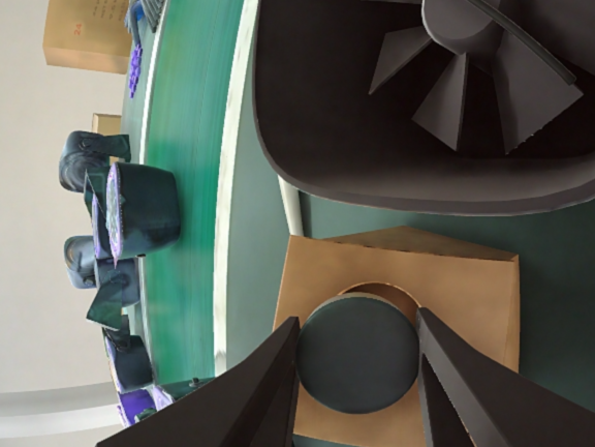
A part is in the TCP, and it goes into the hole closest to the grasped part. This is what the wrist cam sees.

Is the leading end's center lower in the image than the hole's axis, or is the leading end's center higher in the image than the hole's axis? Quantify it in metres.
0.003 m lower
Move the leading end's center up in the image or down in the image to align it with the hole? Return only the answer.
up
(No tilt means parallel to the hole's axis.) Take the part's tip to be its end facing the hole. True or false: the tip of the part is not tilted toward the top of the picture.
False
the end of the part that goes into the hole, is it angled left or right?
left
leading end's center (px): (357, 346)
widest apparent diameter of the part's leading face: 114 px
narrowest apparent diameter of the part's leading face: 105 px
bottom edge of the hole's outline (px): (373, 389)
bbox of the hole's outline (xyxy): [317, 281, 429, 389]
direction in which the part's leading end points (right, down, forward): [0.01, 0.25, 0.97]
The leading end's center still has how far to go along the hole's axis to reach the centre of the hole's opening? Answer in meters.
Unclear when looking along the axis: about 0.003 to 0.018 m. A side view would help.
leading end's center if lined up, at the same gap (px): (372, 338)
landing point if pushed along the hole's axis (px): (358, 344)
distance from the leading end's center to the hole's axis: 0.006 m
